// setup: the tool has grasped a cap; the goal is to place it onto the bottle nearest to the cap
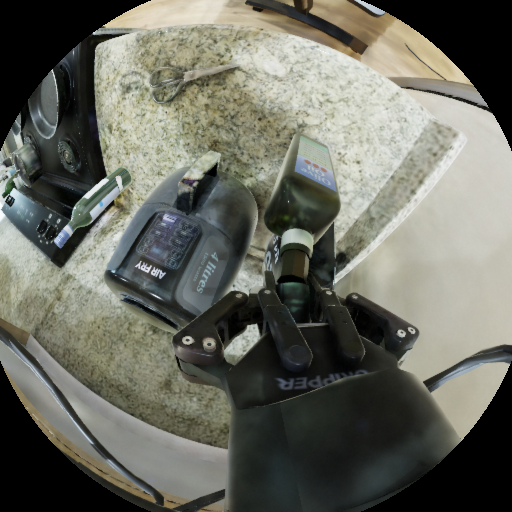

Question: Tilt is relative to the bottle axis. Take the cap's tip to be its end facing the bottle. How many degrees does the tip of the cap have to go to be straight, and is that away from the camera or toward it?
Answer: 13.9°, away from the camera
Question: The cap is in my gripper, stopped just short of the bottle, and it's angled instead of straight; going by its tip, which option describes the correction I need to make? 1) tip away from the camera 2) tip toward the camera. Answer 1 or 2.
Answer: 1
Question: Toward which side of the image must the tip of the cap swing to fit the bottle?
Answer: Right
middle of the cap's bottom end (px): (290, 288)
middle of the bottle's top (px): (291, 283)
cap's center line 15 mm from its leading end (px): (290, 306)
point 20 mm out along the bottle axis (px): (288, 304)
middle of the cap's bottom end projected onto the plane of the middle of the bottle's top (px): (291, 283)
